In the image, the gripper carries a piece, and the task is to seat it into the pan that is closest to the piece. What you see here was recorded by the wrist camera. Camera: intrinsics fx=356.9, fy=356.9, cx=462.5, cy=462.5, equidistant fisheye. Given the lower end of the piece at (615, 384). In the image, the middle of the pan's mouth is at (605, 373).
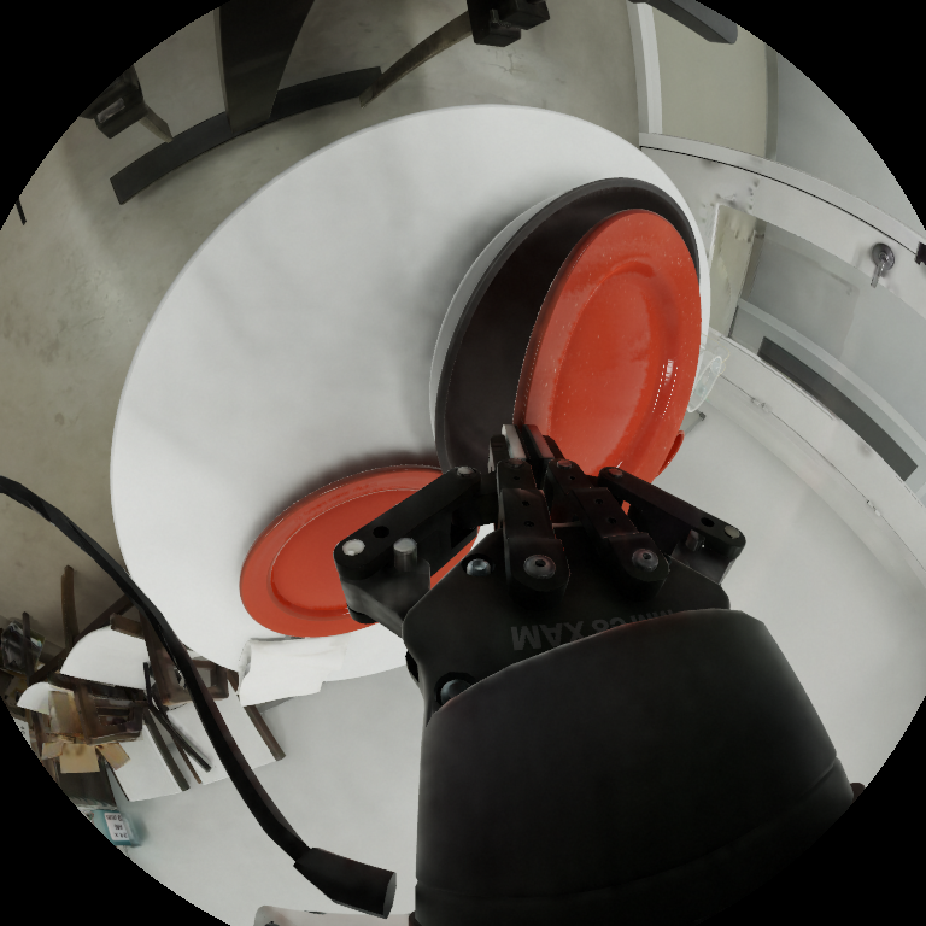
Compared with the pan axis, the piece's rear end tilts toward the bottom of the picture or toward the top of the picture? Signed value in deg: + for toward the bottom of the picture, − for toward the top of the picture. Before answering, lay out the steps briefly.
Leading end at (615, 384)
20 mm back along its center line: (637, 392)
If it were straight, that would be at (635, 398)
The difference has a component of 6.2 px toward the top of the picture
At about 1.33 px/mm, that's 6.2 / 1.33 = 4.7 mm
Its rear end leans asin(4.7 / 20) = 14° that way, so its leading end points toward the bottom of the picture
=> -14
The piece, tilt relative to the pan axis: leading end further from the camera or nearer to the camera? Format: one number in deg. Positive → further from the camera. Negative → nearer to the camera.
2
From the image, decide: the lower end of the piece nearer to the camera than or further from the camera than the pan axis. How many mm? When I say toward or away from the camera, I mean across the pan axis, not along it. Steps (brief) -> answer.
Leading end at (615, 384), pan at (605, 373)
Gap along the axis ≈ 20.3 mm
Pushed straight in, it lands at (596, 372)
Its miss has a component of 8.7 px nearer to the camera
Scale that way ≈ 0.59 px/mm
Offset = 8.7 / 0.59 = 14.7 mm
=> 14.7 mm nearer
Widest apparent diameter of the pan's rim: 356 px
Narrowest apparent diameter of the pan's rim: 203 px
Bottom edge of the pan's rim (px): (513, 511)
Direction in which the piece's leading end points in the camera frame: [-0.59, -0.41, 0.70]
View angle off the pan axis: 62 degrees
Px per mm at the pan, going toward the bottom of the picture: 1.2
